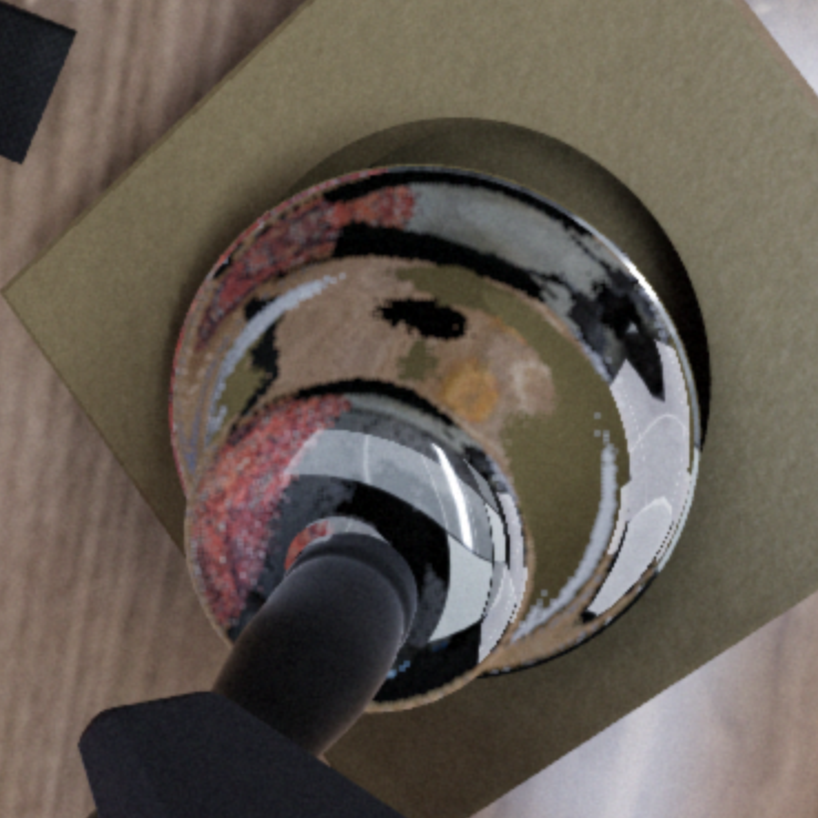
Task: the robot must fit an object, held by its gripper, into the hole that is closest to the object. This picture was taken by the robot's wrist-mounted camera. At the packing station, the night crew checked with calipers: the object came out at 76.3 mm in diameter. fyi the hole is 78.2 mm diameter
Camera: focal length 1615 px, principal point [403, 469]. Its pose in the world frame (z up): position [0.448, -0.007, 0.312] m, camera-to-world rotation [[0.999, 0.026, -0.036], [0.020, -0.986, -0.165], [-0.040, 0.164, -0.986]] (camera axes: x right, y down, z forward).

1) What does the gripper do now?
Swing the object's rear end 13.1° toward the top of the picture and 3.9° away from the viewer, pivoting on its leading end. Move the object 0.58 cm toward the top of the picture. Then push it straight in.

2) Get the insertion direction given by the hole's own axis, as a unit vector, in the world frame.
[0.31, 0.00, -0.95]

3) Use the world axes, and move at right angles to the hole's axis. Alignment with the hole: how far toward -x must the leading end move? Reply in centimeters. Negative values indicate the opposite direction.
0.20

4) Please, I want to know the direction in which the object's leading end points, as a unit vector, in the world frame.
[0.16, 0.19, -0.97]

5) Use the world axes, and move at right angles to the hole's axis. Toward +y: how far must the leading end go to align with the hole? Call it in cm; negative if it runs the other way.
0.54
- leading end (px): [428, 431]
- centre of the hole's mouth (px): [451, 381]
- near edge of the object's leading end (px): [683, 341]
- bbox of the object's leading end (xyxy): [173, 162, 701, 672]
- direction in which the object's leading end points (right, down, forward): [0.21, -0.34, 0.92]
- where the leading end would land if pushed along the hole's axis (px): [463, 418]
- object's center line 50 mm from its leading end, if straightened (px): [281, 487]
